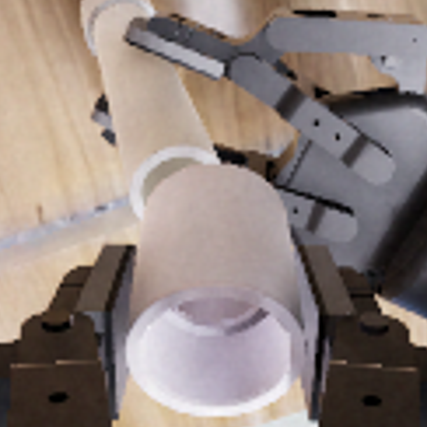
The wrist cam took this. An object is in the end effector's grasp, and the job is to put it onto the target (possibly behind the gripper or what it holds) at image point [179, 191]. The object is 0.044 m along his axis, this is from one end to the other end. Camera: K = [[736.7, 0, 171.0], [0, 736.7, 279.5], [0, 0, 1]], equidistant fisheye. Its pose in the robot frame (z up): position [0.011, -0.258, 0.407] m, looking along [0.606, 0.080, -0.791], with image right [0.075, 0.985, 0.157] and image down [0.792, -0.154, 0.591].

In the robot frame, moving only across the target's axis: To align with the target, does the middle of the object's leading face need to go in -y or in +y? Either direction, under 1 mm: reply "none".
-y
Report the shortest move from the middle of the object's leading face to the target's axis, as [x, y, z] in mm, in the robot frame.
[6.9, -3.9, 0.0]
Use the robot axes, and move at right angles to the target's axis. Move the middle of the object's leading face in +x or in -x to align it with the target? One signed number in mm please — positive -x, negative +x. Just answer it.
-7
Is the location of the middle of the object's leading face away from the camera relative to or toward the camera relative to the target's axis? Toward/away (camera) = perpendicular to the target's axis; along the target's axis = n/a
Toward
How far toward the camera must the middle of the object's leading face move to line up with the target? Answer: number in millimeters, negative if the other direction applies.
-6
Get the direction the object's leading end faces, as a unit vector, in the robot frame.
[0.00, 0.20, -0.98]
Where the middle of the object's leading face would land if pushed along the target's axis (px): (191, 167)
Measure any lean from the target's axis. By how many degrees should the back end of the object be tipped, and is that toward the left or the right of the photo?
11°, toward the right.
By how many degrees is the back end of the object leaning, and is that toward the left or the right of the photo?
11°, toward the left.
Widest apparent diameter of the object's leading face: 145 px
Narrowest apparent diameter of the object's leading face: 121 px
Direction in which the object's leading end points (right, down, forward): [0.04, -0.61, 0.79]
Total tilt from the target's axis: 11°
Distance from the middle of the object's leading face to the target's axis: 8 mm
